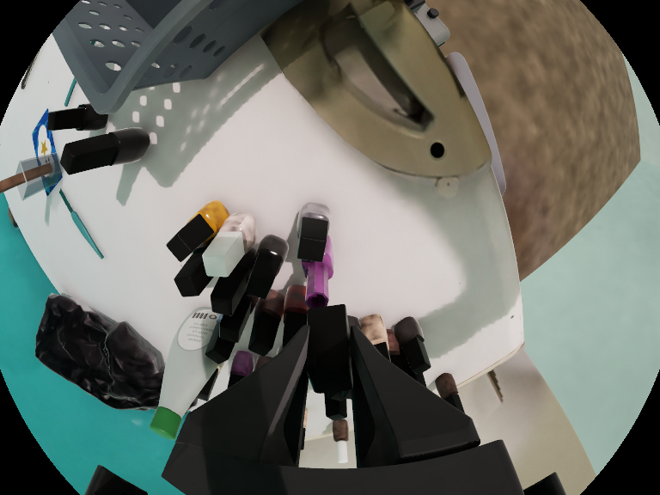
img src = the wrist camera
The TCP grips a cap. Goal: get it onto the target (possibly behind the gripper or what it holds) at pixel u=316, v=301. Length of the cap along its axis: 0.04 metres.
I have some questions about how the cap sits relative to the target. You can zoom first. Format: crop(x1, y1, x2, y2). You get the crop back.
crop(240, 250, 400, 410)
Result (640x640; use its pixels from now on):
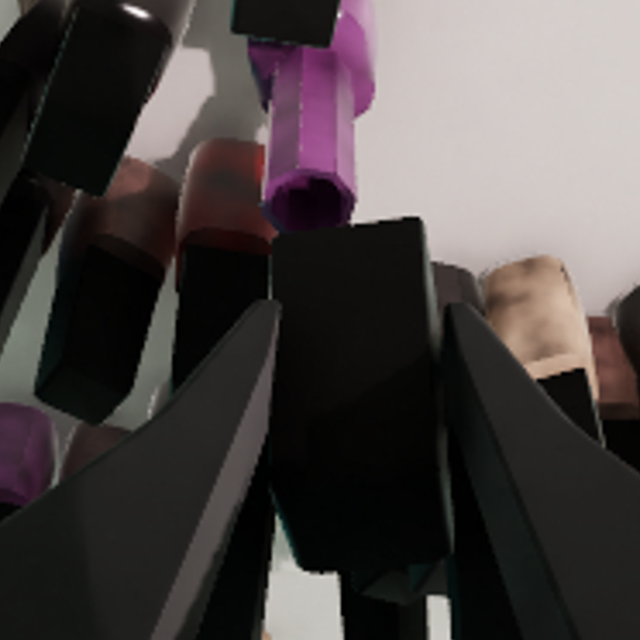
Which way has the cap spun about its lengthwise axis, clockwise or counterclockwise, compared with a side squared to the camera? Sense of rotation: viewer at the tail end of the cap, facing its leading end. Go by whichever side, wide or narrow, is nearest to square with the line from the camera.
counterclockwise
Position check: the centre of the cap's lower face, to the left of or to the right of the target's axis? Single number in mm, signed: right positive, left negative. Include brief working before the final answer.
Leading end at (357, 285), target at (307, 205)
Gap along the axis ≈ 24.8 mm
Pushed straight on, it lands at (353, 172)
Its miss has a component of 45.6 px right
Scale that way ≈ 6.56 px/mm
Offset = 45.6 / 6.56 = 7.0 mm
=> 7.0
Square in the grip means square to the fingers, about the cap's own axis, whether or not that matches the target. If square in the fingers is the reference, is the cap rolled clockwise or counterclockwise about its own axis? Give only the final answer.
counterclockwise
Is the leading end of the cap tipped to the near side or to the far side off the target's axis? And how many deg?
5° to the far side
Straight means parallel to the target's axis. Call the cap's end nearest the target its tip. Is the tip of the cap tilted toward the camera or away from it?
away
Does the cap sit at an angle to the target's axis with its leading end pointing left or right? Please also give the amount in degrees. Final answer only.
1° right
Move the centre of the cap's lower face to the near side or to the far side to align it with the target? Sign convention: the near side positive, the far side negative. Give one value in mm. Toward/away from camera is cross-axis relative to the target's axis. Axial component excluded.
-6.5
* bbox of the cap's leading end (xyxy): [268, 214, 440, 347]
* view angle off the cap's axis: 39°
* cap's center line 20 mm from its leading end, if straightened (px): (362, 401)
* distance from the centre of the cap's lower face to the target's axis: 9.5 mm
